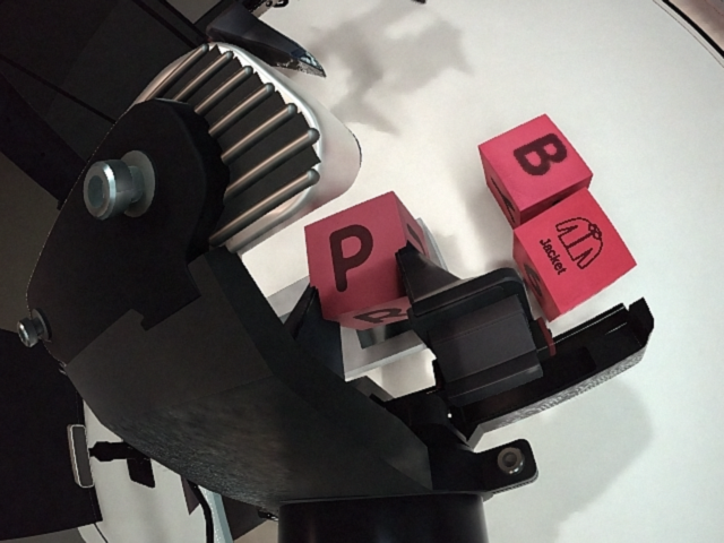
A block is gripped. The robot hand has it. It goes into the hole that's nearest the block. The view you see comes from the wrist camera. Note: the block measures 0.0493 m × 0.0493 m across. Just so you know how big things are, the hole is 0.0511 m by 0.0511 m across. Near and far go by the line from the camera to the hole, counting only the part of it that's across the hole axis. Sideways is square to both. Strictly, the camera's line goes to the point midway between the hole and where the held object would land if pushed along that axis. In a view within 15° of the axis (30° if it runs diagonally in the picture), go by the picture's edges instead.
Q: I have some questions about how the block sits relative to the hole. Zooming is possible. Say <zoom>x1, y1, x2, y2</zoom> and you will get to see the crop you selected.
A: <zoom>280, 170, 510, 400</zoom>
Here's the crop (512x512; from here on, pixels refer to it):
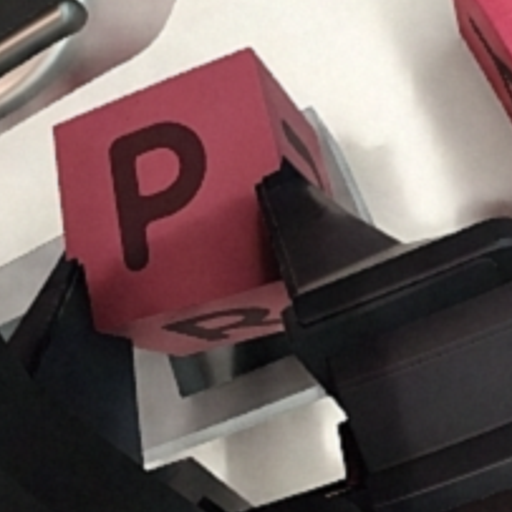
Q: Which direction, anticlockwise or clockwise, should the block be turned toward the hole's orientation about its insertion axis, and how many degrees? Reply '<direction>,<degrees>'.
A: anticlockwise,9
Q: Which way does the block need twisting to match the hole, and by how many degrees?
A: Counterclockwise, 9°
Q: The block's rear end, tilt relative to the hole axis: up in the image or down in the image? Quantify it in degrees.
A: 0°
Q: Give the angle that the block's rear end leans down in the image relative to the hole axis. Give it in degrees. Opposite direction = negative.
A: 0
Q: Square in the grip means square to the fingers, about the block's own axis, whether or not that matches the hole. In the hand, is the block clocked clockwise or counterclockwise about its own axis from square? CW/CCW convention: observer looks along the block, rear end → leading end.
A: Clockwise
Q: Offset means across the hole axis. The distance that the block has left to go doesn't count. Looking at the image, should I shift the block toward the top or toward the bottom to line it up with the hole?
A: Shift it toward the bottom of the image.
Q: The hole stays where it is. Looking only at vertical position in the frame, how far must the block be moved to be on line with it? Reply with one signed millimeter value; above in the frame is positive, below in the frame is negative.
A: -10 mm
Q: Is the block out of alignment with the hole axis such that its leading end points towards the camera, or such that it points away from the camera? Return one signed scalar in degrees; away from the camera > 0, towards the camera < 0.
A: 0
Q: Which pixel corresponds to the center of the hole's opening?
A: (234, 279)
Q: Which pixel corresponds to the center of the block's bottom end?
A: (248, 243)
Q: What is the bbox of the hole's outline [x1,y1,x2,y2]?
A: [131, 159, 353, 399]
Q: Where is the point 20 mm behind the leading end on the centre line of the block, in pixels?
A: (219, 225)
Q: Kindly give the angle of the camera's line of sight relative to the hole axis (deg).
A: 24
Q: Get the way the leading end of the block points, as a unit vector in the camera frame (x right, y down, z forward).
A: [0.43, 0.24, 0.87]
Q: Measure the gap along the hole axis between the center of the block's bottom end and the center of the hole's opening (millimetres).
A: 9
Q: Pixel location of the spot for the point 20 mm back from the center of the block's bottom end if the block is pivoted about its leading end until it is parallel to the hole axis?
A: (219, 225)
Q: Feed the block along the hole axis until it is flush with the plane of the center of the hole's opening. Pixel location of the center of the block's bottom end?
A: (260, 251)
